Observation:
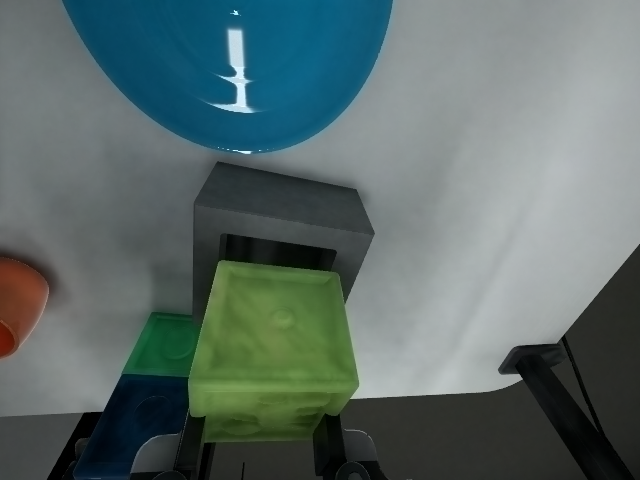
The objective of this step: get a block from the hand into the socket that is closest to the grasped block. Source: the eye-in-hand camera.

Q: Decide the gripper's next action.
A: Swing the block's rear end 5.2° to the near side, pivoting on its leading end. Shift the block 1 mm left and 3 mm to the near side. Then guide it straight in.
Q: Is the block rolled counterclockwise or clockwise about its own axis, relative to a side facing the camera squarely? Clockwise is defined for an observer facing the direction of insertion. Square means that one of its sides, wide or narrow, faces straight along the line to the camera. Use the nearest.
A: Clockwise
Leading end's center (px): (272, 301)
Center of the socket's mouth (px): (272, 283)
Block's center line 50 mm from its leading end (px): (268, 408)
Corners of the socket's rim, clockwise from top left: (220, 232), (337, 250), (312, 323), (214, 313)
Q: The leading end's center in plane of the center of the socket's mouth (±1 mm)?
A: No
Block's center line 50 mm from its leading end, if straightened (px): (266, 403)
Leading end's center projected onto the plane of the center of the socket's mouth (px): (273, 287)
